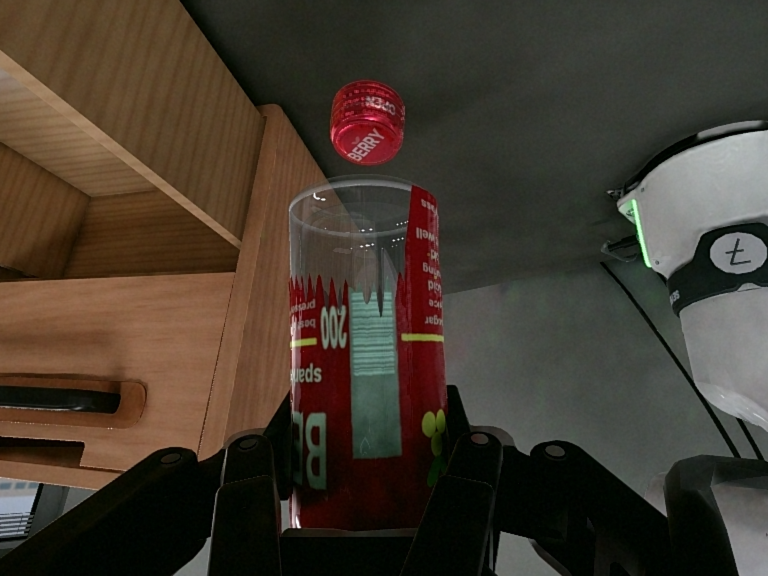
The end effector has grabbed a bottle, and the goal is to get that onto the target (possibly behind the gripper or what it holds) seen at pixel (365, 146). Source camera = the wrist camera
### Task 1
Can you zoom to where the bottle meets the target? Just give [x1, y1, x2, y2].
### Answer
[170, 60, 590, 480]
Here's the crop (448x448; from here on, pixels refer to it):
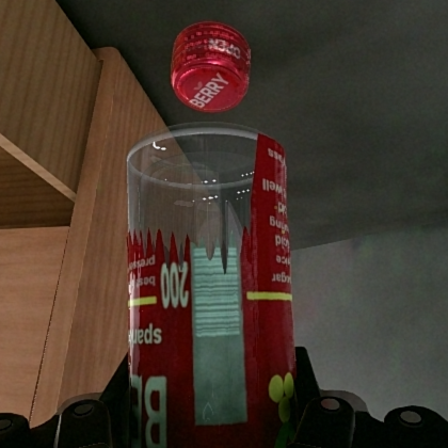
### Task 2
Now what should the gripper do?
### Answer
Tilt the bottle's back end 6 degrees left and 9 degrees to the near side, pivoting on its leading end. Shift the bottle 0.9 mm left and 4.9 mm to the near side. Then push it straight on.
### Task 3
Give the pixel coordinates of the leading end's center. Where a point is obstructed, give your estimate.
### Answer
[205, 151]
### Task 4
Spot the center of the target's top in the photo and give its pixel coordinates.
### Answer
[208, 92]
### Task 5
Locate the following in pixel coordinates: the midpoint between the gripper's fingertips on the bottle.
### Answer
[217, 368]
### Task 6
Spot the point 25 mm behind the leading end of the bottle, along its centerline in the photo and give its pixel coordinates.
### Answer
[208, 221]
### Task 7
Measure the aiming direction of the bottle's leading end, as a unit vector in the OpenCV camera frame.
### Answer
[-0.04, -0.98, 0.19]
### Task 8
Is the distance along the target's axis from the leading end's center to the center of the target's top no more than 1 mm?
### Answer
no
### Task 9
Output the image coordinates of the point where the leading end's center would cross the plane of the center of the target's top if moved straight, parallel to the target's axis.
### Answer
[210, 101]
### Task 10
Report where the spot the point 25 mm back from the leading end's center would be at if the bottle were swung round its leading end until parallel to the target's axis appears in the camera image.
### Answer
[200, 217]
